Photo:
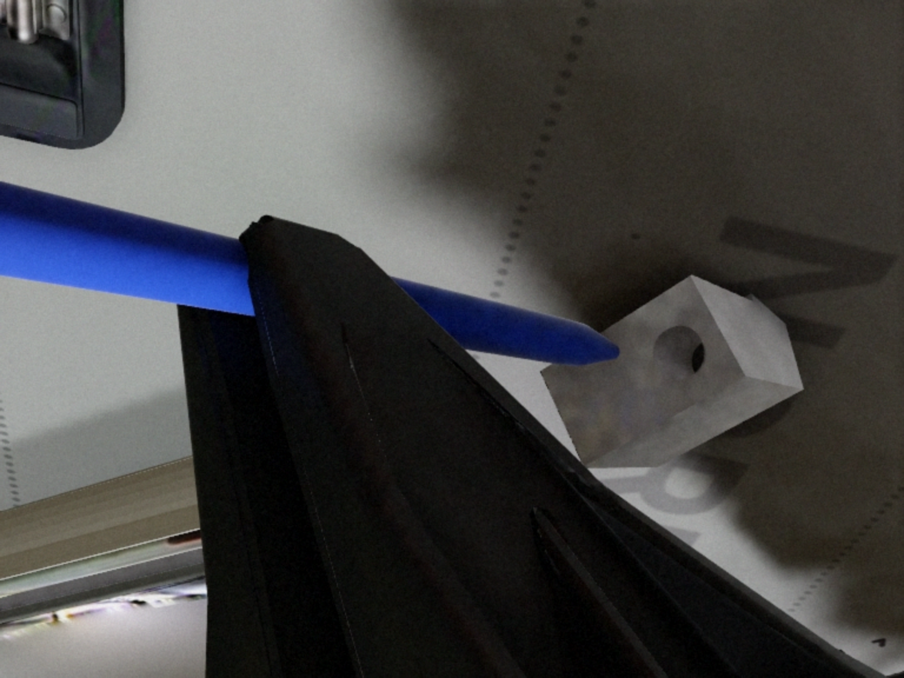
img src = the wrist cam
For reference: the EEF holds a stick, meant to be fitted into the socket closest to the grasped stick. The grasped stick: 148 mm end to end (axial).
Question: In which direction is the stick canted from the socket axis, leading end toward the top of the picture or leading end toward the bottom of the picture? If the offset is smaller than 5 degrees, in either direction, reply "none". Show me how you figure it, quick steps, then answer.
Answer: Leading end at (616, 352)
50 mm back along its center line: (411, 312)
If it were straight, that would be at (412, 308)
The difference has a component of 3.7 px toward the bottom of the picture
At about 9.26 px/mm, that's 3.7 / 9.26 = 0.4 mm
Its rear end leans asin(0.4 / 50) = 0° that way
Final answer: none
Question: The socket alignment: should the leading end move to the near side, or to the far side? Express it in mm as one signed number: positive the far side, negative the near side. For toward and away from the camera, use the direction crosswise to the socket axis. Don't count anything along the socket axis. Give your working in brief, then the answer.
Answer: Leading end at (616, 352), socket at (678, 352)
Gap along the axis ≈ 5.1 mm
Pushed straight in, it lands at (630, 355)
Its miss has a component of 45.7 px to the far side
Scale that way ≈ 6.08 px/mm
Offset = 45.7 / 6.08 = 7.5 mm
Final answer: -7.5
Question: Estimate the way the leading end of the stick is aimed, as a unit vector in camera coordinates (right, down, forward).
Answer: [0.59, 0.10, 0.80]
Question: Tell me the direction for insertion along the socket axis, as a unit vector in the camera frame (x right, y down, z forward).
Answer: [0.58, 0.11, 0.81]
